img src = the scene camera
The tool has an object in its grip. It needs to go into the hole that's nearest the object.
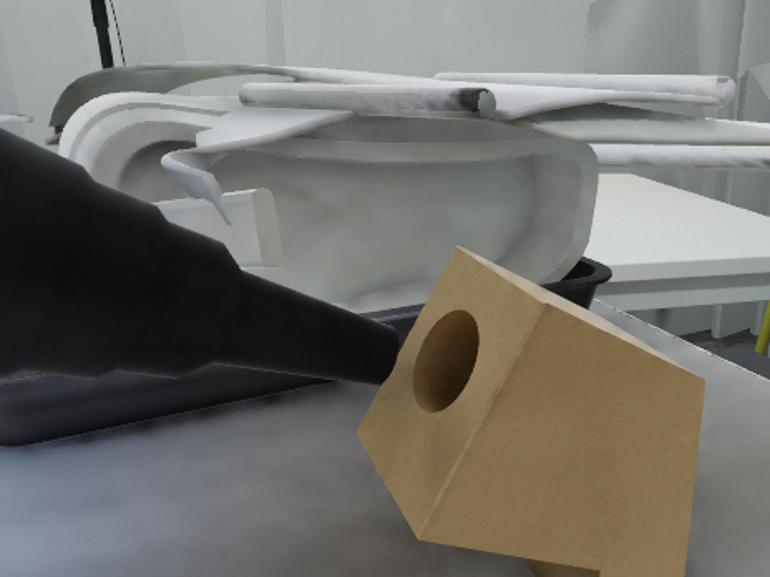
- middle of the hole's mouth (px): (444, 359)
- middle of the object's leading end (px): (383, 355)
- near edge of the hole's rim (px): (473, 369)
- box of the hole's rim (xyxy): [412, 309, 479, 412]
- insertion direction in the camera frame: [0.73, 0.37, 0.58]
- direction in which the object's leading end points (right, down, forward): [0.76, 0.30, 0.58]
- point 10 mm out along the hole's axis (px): (395, 341)
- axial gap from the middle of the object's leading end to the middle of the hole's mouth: 9.1 mm
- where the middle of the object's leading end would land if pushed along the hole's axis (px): (426, 371)
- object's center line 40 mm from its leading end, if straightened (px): (126, 265)

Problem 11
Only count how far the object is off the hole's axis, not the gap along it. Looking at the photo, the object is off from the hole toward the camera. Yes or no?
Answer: No

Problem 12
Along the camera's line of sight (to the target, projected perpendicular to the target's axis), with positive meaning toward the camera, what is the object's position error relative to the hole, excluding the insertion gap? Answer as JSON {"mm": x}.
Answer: {"mm": -4.1}
